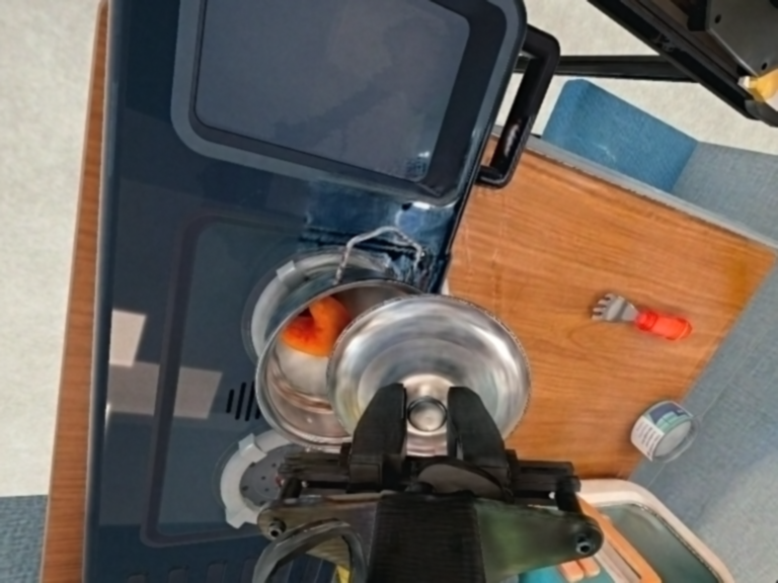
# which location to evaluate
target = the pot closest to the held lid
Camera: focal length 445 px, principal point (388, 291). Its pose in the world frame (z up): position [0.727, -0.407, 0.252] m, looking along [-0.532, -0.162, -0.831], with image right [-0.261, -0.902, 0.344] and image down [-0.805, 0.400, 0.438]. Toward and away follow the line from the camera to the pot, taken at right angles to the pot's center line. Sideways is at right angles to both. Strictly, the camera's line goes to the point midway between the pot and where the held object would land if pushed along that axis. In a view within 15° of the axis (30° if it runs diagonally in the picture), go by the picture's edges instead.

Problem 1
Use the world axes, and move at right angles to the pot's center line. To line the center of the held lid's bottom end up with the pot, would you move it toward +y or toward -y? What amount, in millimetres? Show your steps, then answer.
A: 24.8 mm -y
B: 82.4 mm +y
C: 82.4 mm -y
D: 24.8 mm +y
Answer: Move to the right ≈ -23.8 mm, along [0.13, -0.99, 0.00]
Move away from the viewer ≈ -9.9 mm, along [-0.99, -0.13, 0.00]
y: -23.8 × -0.99 + -9.9 × -0.13 = 24.8 mm
=> D
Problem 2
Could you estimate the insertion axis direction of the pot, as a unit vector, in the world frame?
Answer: [0.00, 0.00, -1.00]
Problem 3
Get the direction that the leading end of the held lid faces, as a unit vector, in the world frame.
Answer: [-0.21, -0.37, -0.90]
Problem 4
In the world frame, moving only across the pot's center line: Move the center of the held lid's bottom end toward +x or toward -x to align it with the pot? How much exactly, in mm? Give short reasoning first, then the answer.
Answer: Move to the right ≈ -23.8 mm, along [0.13, -0.99, 0.00]
Move away from the viewer ≈ -9.9 mm, along [-0.99, -0.13, 0.00]
x: -23.8 × 0.13 + -9.9 × -0.99 = 6.7 mm
=> +x, 6.7 mm
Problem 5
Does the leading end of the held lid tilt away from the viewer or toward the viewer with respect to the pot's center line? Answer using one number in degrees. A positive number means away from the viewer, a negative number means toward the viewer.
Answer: +16
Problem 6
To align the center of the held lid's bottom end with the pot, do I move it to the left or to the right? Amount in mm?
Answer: Left, 23.8 mm
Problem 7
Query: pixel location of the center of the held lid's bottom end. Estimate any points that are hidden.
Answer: (427, 385)
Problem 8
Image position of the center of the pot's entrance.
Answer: (361, 371)
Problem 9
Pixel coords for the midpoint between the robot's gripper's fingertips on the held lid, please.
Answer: (426, 406)
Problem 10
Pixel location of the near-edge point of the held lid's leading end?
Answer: (389, 297)
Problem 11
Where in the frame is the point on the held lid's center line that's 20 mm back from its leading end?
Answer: (426, 412)
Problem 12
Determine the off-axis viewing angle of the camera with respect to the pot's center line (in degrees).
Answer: 41°
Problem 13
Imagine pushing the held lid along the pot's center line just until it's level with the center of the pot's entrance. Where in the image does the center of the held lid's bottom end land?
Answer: (409, 360)
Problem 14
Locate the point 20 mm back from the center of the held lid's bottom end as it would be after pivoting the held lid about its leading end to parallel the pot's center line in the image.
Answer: (446, 414)
